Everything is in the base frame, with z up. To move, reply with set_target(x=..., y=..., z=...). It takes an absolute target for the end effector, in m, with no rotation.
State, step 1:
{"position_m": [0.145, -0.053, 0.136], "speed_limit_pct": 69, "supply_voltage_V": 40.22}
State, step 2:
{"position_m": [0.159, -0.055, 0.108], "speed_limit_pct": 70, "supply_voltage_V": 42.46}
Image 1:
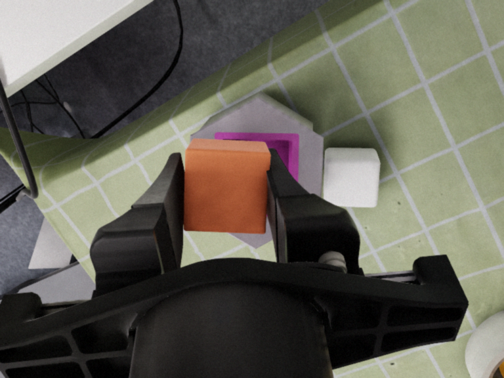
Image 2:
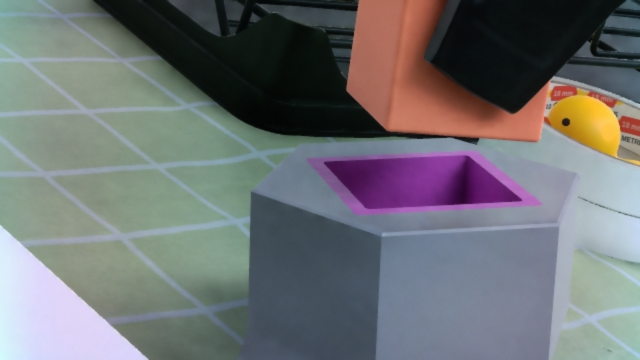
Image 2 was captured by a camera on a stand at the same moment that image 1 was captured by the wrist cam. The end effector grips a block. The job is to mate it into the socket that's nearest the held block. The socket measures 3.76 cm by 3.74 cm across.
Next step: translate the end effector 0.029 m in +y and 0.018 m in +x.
set_target(x=0.177, y=-0.026, z=0.108)
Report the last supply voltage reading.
42.46 V
